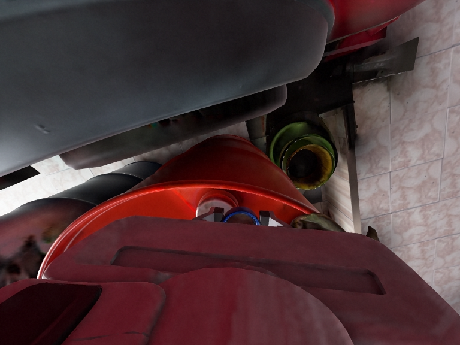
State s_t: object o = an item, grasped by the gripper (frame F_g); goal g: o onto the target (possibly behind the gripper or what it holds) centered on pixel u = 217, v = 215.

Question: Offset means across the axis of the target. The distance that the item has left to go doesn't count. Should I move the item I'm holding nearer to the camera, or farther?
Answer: I should move it farther.
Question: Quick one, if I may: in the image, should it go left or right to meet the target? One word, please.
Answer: left
